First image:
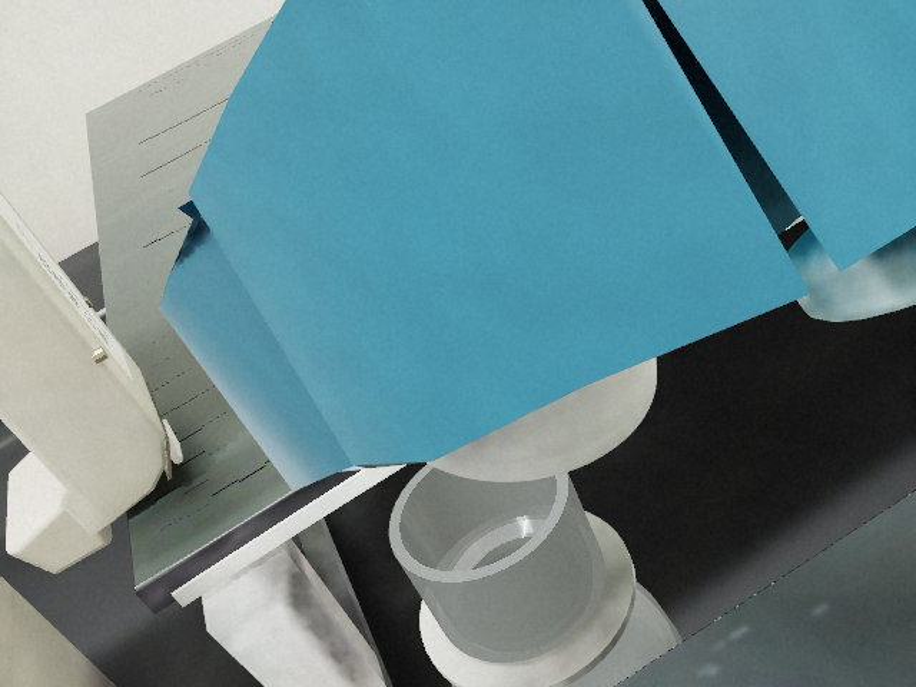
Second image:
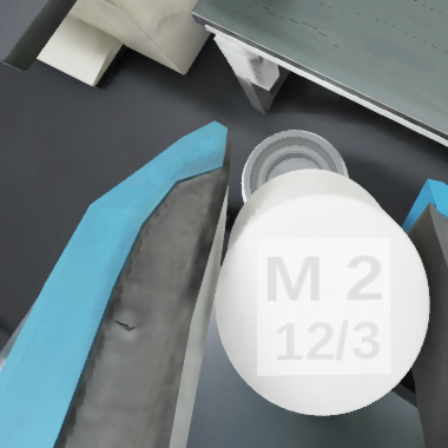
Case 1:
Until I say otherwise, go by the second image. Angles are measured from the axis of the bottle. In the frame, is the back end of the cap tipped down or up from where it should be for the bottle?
down

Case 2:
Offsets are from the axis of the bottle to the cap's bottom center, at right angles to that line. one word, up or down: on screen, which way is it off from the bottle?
down

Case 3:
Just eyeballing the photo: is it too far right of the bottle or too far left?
It's too far right.

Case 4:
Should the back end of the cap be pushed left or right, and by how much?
Left, 3°

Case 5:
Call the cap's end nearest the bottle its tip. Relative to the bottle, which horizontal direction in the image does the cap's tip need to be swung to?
Right

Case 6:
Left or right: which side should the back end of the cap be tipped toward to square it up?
Left
